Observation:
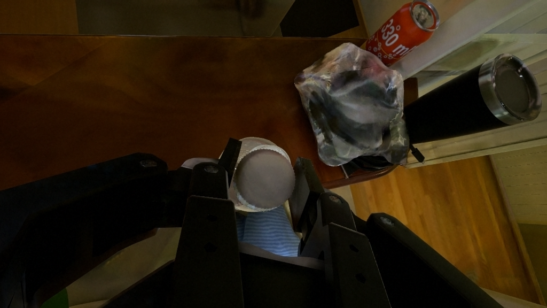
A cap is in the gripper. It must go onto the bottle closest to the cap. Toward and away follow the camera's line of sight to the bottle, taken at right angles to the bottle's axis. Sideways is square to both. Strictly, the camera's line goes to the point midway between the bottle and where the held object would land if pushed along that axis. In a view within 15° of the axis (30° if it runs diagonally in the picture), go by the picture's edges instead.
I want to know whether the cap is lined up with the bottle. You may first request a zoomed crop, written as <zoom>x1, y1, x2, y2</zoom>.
<zoom>190, 110, 320, 240</zoom>
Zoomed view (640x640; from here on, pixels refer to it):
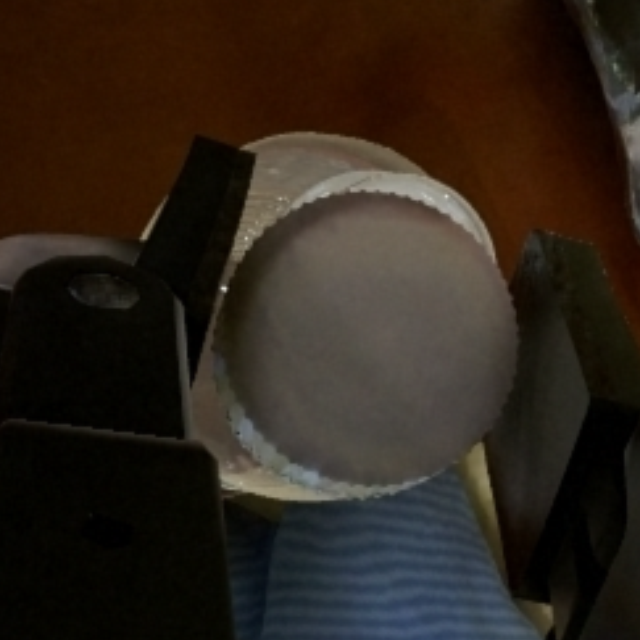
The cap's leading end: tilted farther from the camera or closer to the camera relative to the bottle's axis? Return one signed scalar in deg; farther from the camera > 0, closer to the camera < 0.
3
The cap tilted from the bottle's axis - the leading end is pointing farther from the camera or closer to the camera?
farther
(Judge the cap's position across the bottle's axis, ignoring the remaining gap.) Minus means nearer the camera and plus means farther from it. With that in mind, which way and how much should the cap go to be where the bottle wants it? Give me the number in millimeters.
+16.1 mm
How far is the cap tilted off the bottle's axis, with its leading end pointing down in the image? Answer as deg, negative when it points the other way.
7
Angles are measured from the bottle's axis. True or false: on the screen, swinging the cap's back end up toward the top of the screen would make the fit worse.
True
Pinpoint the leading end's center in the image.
(352, 357)
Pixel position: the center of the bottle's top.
(406, 266)
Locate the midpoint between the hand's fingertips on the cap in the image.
(370, 266)
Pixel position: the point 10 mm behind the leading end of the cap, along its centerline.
(366, 340)
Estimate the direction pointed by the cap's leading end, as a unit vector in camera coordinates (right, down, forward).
[-0.19, 0.28, 0.94]
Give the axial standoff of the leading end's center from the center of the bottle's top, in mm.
17.8
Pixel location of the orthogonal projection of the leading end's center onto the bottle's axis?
(451, 242)
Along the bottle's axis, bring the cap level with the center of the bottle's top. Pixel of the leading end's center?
(316, 369)
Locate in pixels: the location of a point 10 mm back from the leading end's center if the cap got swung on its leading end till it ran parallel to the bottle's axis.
(376, 349)
